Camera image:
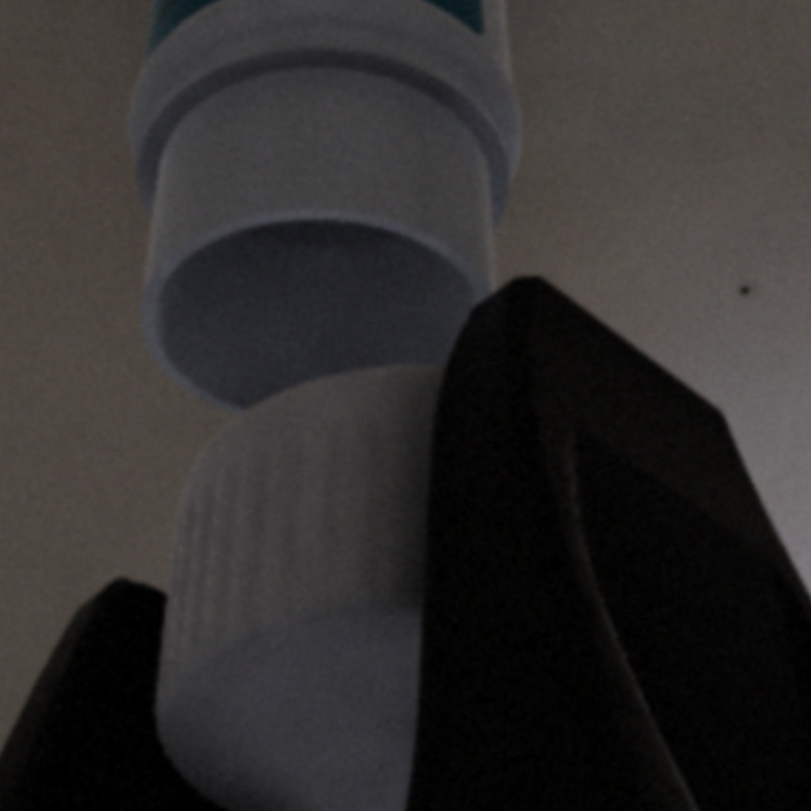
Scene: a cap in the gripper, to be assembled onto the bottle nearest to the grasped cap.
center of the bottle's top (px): [320, 329]
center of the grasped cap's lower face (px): [420, 517]
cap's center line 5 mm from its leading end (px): [420, 575]
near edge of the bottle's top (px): [316, 208]
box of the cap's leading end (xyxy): [179, 361, 659, 642]
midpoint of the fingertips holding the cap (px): [395, 532]
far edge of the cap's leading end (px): [413, 643]
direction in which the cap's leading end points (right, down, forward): [-0.01, -0.70, 0.72]
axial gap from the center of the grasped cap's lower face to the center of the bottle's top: 21 mm
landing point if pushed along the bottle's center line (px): [415, 297]
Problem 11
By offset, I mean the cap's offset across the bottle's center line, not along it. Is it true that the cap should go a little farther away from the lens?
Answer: Yes
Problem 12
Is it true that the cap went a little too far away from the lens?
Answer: No
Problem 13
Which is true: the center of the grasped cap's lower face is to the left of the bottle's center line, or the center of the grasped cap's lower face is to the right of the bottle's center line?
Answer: right
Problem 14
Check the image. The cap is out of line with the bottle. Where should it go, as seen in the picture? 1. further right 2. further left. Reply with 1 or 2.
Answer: 2
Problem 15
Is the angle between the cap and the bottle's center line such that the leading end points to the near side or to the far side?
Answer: far side
